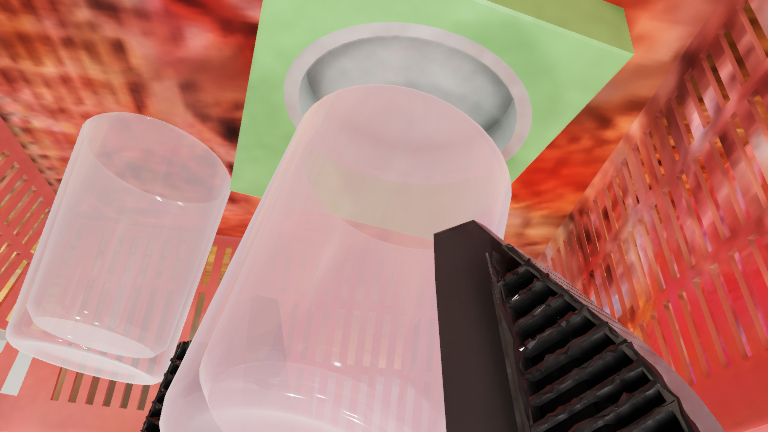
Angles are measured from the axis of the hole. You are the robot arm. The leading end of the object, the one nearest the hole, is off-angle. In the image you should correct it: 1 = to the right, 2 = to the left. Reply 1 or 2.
2

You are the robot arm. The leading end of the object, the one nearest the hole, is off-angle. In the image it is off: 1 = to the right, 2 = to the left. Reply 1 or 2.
1

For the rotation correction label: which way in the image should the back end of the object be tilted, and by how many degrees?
Right, 8°

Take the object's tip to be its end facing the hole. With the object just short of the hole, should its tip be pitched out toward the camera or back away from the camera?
Out toward the camera

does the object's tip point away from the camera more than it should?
yes

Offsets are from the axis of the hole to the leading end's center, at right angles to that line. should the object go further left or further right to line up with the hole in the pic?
further right

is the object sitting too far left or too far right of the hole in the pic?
too far left

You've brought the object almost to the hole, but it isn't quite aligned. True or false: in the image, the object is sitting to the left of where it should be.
True
